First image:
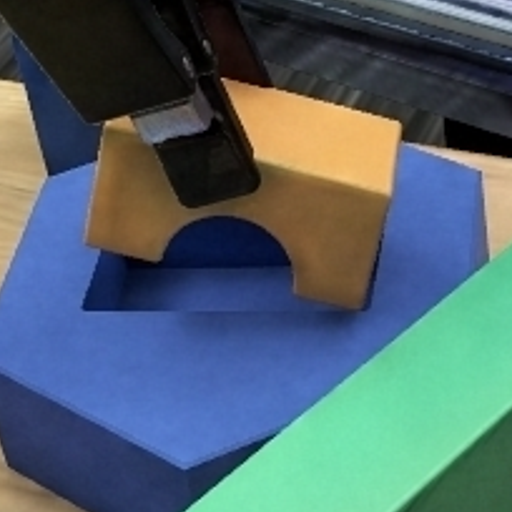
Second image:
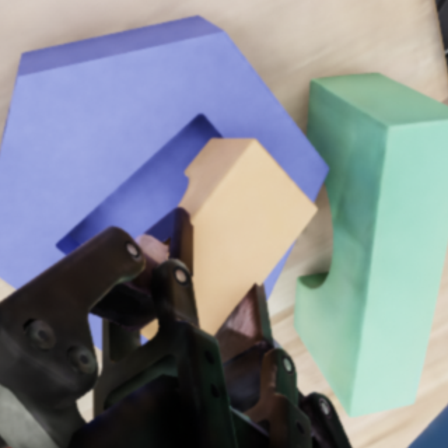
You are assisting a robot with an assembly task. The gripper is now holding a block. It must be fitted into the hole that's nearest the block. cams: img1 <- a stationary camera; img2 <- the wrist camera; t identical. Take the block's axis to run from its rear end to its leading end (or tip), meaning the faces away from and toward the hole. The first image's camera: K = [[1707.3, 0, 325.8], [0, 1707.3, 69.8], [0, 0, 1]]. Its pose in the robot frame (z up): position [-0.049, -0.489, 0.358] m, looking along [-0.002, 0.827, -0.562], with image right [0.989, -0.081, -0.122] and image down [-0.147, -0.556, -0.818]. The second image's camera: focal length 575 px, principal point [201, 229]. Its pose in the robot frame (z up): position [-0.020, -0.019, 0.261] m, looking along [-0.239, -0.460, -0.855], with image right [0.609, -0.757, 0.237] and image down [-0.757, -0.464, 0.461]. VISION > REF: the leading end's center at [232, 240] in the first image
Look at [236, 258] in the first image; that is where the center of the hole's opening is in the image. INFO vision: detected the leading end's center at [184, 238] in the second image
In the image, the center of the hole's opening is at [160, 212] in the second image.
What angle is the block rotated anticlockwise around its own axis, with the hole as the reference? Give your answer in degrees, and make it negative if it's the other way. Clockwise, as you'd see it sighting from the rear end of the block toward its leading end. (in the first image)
2
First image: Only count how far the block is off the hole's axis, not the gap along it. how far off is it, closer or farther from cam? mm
closer, 9.3 mm
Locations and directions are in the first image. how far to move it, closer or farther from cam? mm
farther, 9.3 mm
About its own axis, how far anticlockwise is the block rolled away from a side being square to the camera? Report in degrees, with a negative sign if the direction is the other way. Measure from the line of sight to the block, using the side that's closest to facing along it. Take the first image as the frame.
1
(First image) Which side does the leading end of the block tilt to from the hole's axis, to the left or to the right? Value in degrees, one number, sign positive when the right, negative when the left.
-21
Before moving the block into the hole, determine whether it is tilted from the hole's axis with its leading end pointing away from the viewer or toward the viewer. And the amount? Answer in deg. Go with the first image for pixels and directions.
1° toward
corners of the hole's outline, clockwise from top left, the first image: [114, 212], [387, 208], [371, 310], [79, 311]
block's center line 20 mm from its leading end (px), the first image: [246, 181]
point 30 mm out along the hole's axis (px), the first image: [220, 176]
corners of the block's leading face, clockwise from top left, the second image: [211, 136], [269, 196], [159, 337], [89, 284]
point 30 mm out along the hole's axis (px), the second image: [173, 247]
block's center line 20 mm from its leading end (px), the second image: [204, 246]
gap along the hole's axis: 14.5 mm
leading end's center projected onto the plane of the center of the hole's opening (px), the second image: [177, 222]
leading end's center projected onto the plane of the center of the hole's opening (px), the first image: [240, 280]
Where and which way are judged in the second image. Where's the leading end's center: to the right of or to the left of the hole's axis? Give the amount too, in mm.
5.5 mm right
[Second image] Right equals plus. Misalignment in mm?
5.5 mm
